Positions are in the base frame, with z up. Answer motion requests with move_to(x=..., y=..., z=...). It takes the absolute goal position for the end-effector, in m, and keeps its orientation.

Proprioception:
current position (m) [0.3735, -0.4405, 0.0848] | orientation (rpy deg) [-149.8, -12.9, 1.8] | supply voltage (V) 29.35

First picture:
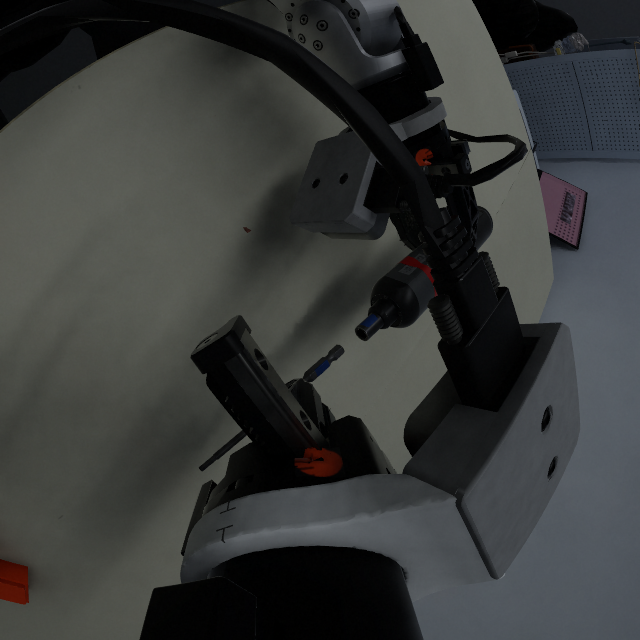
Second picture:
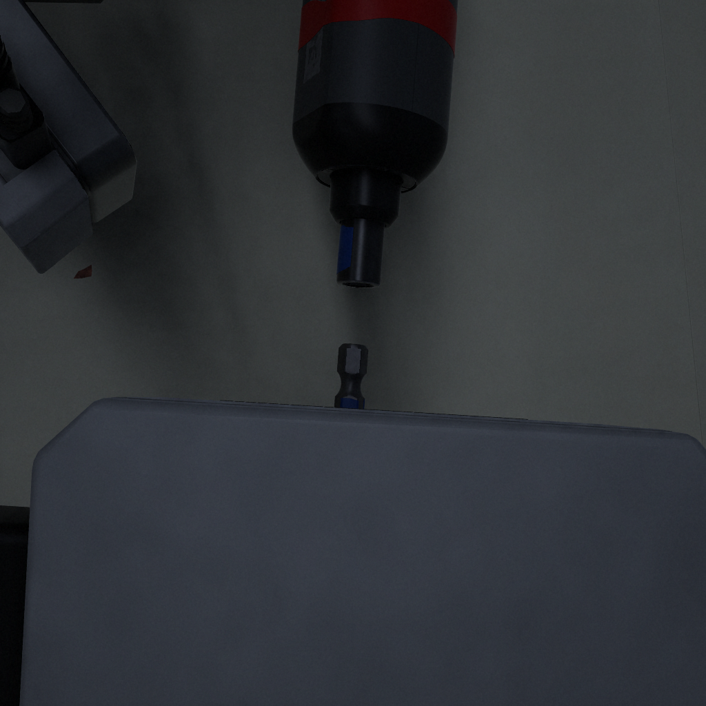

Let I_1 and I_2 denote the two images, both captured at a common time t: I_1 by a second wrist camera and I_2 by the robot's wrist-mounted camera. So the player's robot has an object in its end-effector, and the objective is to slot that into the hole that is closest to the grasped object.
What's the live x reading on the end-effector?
0.3735 m
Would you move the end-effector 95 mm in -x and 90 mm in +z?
move_to(x=0.2785, y=-0.4405, z=0.1748)
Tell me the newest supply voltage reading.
29.35 V
